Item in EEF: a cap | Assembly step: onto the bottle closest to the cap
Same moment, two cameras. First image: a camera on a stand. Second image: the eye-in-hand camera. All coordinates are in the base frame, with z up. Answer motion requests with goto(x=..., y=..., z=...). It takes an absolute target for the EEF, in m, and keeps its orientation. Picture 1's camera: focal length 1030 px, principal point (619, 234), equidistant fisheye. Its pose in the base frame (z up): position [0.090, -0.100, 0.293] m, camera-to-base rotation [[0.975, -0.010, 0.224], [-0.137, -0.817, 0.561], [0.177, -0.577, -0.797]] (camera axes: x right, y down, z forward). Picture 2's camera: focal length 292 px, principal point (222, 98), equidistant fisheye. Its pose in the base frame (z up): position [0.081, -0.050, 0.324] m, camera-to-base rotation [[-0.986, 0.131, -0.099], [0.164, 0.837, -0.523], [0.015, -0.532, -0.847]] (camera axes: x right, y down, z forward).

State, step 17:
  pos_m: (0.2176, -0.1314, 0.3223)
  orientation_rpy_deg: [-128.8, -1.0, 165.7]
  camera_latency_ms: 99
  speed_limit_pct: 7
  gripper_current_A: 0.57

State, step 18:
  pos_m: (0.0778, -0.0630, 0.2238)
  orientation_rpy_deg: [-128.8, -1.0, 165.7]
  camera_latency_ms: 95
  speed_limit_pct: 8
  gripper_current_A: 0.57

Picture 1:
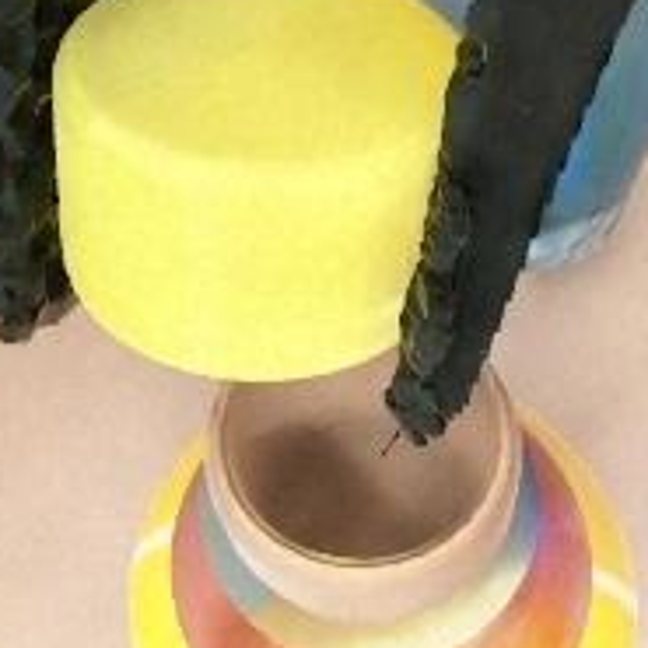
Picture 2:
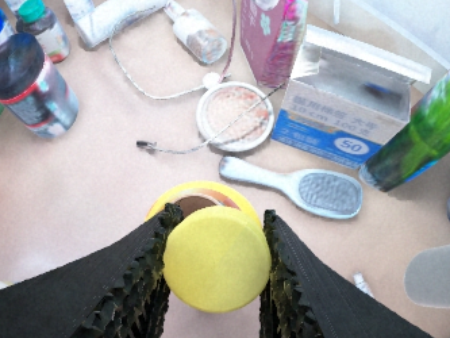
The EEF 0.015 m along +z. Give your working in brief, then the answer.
Now at (0.0778, -0.0630, 0.2238)
Move by (0.0000, 0.0000, 0.0150)
x: 0.0778 + 0.0000 = 0.0778
y: -0.0630 + 0.0000 = -0.0630
z: 0.2238 + 0.0150 = 0.2388
Answer: goto(x=0.0778, y=-0.0630, z=0.2388)
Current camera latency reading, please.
95 ms
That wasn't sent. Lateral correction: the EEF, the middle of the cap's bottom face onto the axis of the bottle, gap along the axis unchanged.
goto(x=0.0853, y=-0.0742, z=0.2238)
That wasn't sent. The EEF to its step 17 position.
goto(x=0.2176, y=-0.1314, z=0.3223)
